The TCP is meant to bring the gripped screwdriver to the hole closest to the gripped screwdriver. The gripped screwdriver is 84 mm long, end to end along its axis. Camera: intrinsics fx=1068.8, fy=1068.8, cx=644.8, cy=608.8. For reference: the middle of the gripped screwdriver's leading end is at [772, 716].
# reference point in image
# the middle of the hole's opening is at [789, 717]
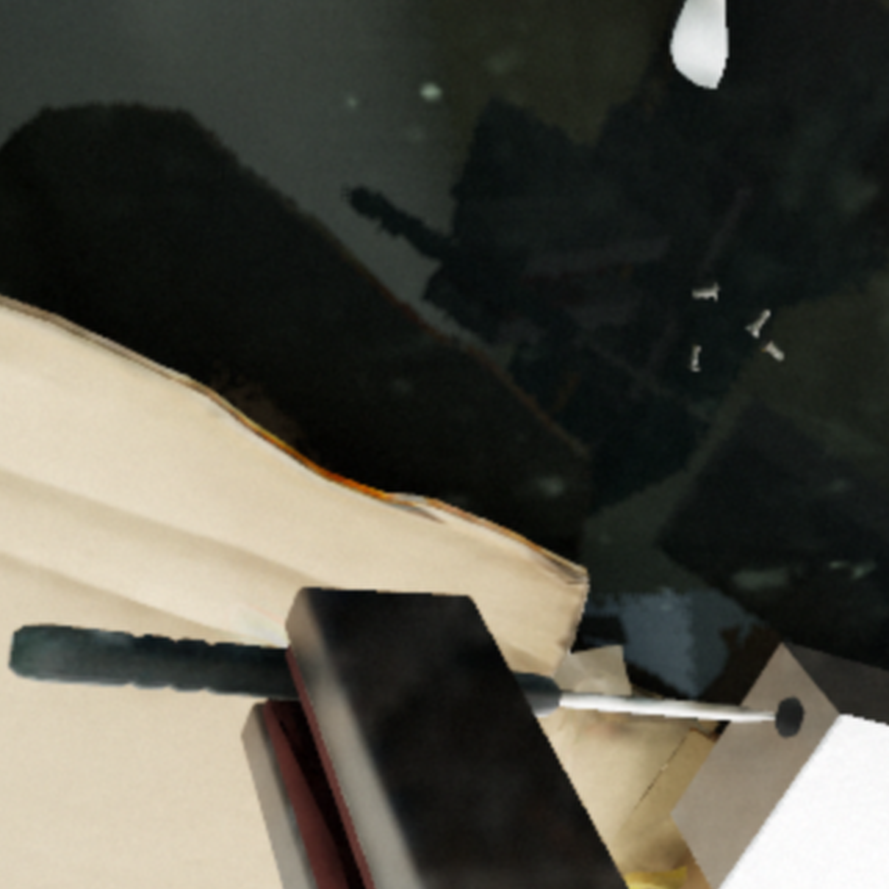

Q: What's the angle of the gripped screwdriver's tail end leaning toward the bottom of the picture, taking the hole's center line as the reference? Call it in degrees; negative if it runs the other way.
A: 6.0

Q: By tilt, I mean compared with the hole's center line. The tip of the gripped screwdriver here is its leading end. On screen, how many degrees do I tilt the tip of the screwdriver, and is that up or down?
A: 6.0°, down

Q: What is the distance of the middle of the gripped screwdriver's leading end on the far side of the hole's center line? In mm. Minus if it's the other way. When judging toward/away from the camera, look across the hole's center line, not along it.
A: -0.3

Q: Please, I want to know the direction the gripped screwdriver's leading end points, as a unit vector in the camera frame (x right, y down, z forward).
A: [0.82, 0.12, 0.56]

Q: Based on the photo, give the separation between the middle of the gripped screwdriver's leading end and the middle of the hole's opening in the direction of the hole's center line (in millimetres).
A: 3.1

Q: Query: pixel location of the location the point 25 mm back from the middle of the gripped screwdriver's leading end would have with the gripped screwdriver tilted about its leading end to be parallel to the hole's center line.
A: [610, 679]

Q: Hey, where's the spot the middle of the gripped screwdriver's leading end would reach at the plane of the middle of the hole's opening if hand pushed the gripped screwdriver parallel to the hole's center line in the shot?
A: [790, 720]

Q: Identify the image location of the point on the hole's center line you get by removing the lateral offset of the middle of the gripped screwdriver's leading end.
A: [771, 713]

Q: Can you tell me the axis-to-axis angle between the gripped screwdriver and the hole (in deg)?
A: 6.0
